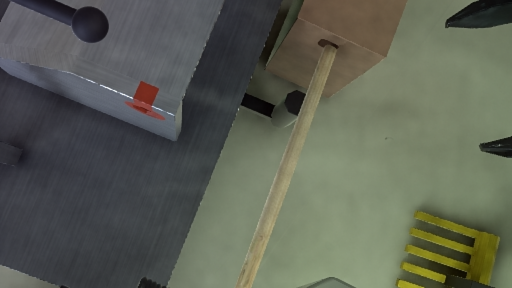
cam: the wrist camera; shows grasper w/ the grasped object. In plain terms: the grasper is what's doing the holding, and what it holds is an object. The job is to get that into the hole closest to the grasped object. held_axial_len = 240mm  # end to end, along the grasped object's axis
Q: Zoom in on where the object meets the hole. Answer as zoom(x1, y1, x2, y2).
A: zoom(280, 10, 380, 110)
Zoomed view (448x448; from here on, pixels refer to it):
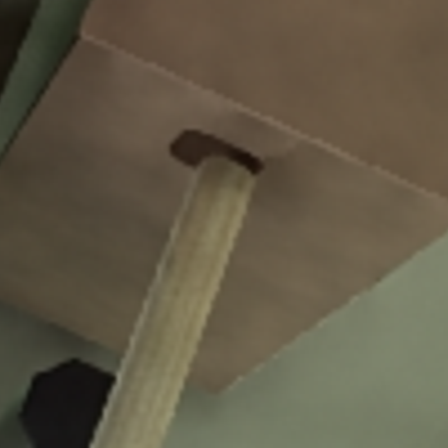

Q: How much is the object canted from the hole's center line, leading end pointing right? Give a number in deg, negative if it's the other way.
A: -1

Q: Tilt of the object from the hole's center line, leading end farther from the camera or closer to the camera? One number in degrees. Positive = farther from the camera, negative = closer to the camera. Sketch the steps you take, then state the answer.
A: If it were straight, the object would be seen about 67° from end-on
It's seen about 43° from end-on
Its back end leans 67 - 43 = 24° closer to the camera, so its leading end points farther from the camera
=> 24

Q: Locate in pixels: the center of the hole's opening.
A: [215, 157]

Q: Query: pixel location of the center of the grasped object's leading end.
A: [223, 178]

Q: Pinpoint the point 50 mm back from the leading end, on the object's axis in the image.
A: [126, 445]

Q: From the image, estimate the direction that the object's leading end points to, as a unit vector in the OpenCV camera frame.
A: [0.32, -0.76, 0.56]

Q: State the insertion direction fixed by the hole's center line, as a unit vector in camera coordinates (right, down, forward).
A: [0.37, -0.91, 0.17]

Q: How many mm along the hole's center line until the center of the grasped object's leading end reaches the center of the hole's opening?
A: 3.9 mm

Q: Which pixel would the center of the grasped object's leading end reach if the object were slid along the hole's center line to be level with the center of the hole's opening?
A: [234, 153]

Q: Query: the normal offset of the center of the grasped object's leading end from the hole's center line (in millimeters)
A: 4.2 mm
